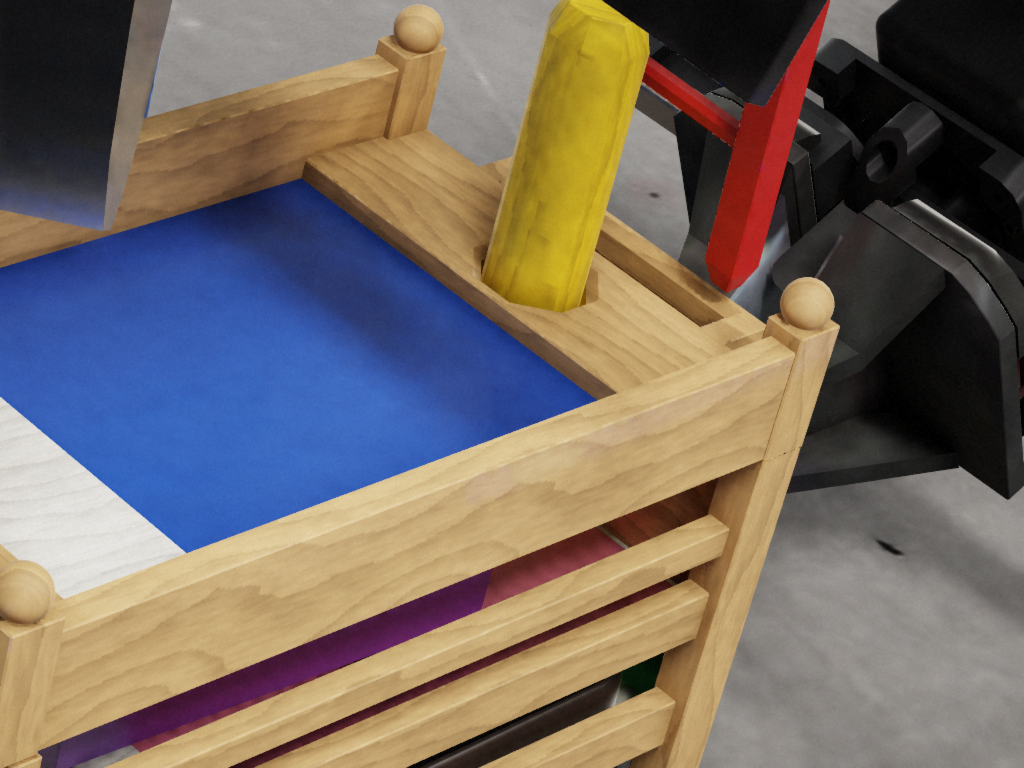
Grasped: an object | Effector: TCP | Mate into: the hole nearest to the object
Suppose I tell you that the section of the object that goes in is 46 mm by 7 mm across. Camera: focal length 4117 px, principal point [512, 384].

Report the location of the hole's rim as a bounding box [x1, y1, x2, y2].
[513, 172, 727, 321]
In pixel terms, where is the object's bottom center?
[646, 225]
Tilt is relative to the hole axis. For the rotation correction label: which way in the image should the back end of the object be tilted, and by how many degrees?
Right, 2°
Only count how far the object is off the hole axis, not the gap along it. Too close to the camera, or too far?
Too far.
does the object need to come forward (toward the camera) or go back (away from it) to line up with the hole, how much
forward, 3.4 mm
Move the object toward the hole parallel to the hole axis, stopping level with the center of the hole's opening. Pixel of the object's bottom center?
[641, 242]
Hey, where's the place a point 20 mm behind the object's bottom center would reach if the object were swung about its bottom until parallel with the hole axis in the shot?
[673, 128]
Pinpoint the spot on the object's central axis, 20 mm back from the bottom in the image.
[668, 135]
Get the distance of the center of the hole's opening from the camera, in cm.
72.6 cm
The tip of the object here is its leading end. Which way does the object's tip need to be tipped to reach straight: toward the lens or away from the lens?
Toward the lens, by 7°.
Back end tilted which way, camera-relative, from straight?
Toward the camera.
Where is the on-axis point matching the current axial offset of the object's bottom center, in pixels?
[622, 228]
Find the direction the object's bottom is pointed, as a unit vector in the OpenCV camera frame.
[-0.17, 0.76, 0.63]
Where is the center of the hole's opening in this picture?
[617, 246]
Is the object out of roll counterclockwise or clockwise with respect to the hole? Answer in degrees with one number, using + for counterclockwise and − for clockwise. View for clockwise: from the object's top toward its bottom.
1
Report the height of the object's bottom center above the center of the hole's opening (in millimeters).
3.7
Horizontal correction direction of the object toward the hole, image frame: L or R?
L
